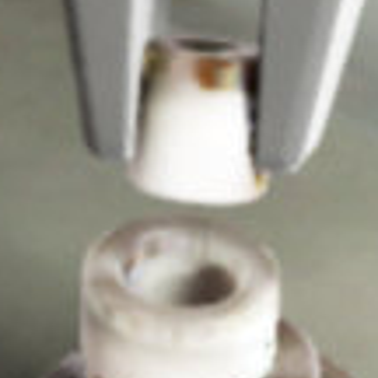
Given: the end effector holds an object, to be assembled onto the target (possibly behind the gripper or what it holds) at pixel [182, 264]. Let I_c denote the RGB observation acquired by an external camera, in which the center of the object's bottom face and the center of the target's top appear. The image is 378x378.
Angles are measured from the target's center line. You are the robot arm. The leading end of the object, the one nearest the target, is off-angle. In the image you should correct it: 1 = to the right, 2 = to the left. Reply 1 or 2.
1
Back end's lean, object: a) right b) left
a
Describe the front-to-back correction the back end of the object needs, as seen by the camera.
Leaning toward the camera
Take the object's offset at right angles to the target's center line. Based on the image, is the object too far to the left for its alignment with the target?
No
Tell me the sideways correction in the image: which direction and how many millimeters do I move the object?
Left, 0.8 mm
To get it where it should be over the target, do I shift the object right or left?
left
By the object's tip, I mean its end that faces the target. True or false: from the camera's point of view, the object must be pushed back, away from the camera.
False
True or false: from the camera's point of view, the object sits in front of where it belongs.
False
